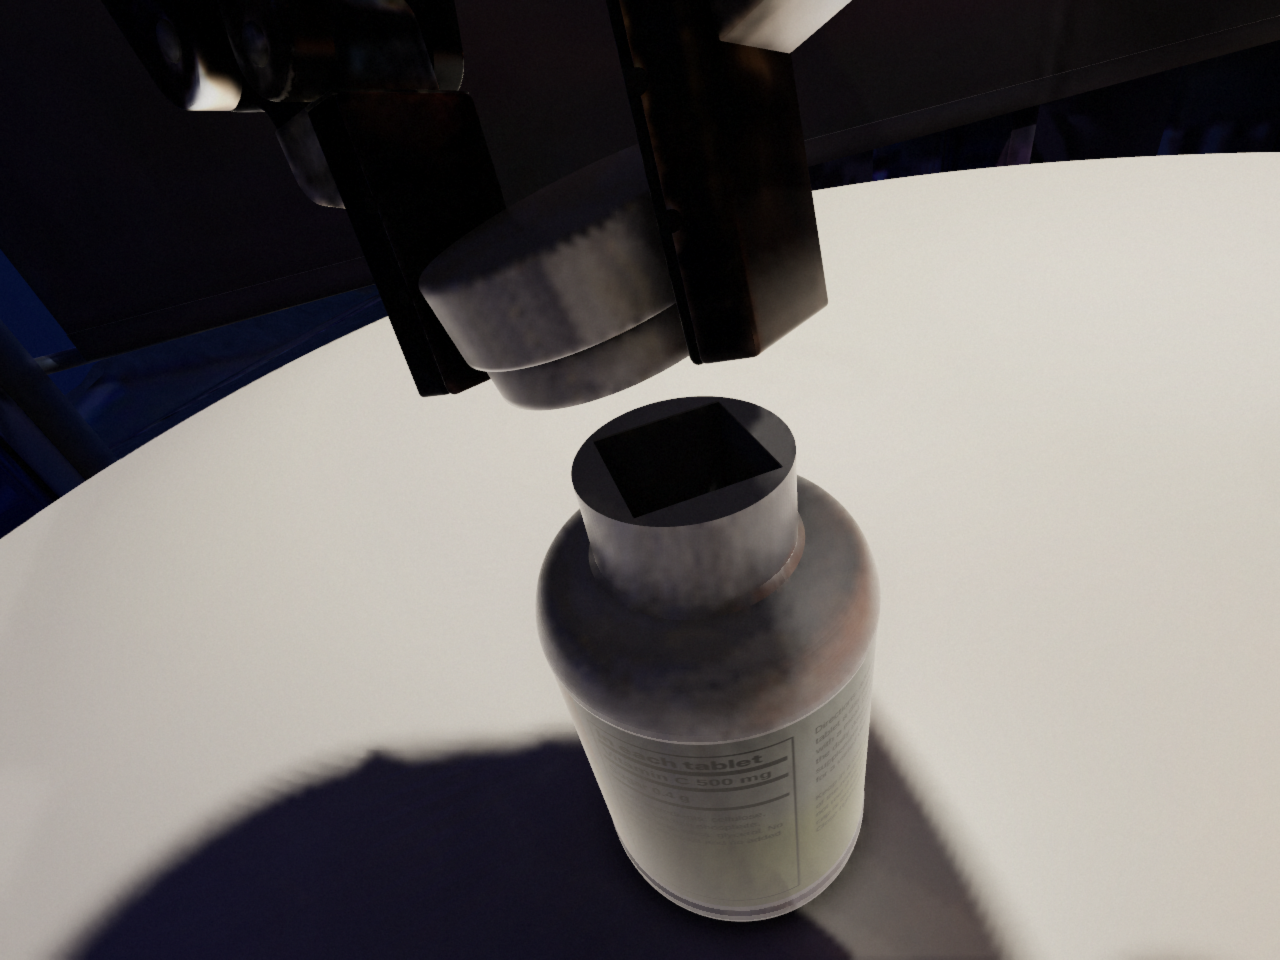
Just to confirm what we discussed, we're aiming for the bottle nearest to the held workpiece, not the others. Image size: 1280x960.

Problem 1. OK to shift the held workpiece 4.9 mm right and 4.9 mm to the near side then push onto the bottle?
No. Tilt the held workpiece's rear end 14° right, pivoting on its leading end. Then make that move, and push it straight on.
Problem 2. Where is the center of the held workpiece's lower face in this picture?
(621, 327)
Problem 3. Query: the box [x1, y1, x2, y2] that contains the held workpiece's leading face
[500, 258, 754, 410]
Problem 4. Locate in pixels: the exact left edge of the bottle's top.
(570, 472)
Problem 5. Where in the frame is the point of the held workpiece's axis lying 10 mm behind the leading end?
(588, 256)
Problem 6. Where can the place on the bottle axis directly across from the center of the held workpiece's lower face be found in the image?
(661, 335)
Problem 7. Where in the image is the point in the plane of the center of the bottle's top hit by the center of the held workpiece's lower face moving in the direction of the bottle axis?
(644, 440)
